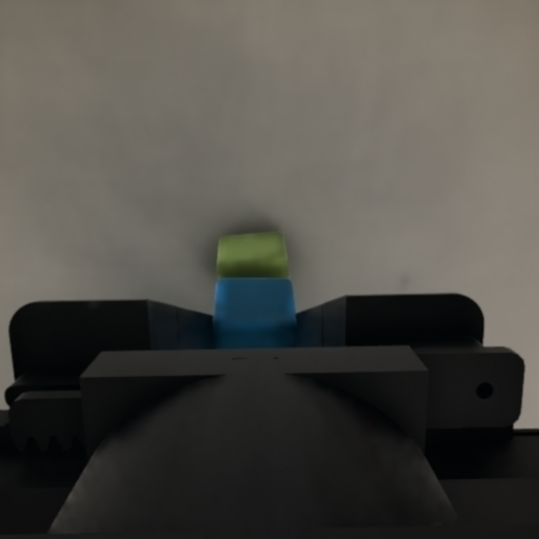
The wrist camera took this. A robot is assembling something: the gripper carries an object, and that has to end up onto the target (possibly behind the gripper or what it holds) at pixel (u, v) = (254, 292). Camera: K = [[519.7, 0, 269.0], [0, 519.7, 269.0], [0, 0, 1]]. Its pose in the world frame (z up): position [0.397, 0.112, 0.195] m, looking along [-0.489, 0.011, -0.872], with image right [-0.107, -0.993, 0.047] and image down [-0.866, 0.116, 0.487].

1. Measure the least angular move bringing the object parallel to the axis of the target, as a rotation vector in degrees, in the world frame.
[1, 5, 0]
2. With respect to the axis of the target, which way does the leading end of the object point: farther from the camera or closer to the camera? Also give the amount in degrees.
5° closer
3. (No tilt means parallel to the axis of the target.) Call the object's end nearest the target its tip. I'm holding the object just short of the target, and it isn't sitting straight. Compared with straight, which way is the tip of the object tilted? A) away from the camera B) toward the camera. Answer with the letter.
B
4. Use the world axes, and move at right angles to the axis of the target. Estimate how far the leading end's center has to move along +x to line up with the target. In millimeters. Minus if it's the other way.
-1.8
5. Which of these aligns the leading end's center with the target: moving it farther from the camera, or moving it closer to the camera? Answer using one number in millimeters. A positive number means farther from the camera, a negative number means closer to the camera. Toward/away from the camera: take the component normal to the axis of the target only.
1.7
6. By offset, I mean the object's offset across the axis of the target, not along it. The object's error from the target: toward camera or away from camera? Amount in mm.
Toward camera, 1.7 mm.
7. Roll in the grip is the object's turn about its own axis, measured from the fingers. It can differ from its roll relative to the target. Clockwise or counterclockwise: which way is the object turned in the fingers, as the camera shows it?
clockwise
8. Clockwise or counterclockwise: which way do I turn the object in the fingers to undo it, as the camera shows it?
counterclockwise
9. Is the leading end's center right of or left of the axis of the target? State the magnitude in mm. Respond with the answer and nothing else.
0.4 mm left
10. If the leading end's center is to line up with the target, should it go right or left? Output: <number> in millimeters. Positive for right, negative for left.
0.4
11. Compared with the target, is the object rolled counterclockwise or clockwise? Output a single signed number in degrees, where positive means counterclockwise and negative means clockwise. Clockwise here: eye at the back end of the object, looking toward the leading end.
-6
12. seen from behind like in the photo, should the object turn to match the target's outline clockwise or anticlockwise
anticlockwise
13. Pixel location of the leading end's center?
(254, 304)
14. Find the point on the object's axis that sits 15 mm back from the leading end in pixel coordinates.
(254, 332)
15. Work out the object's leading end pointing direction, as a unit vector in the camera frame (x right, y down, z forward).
[-0.03, -0.56, 0.83]
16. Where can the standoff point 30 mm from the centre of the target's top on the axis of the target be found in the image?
(257, 340)
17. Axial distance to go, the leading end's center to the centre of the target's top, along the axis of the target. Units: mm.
11.0 mm
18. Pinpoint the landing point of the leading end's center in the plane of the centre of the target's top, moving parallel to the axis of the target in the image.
(253, 288)
